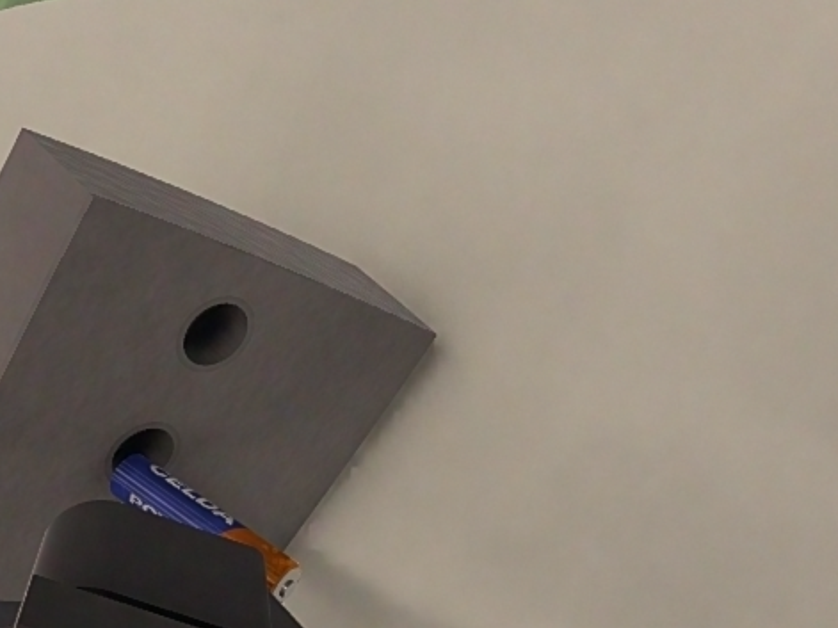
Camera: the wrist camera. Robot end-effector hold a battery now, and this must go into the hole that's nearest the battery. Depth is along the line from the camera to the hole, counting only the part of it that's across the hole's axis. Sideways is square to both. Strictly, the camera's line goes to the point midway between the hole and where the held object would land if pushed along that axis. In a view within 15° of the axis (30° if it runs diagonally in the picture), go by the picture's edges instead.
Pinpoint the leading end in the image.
(125, 473)
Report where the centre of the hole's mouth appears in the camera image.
(142, 456)
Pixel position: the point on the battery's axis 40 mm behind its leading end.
(271, 577)
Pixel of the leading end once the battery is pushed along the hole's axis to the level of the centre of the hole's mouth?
(119, 464)
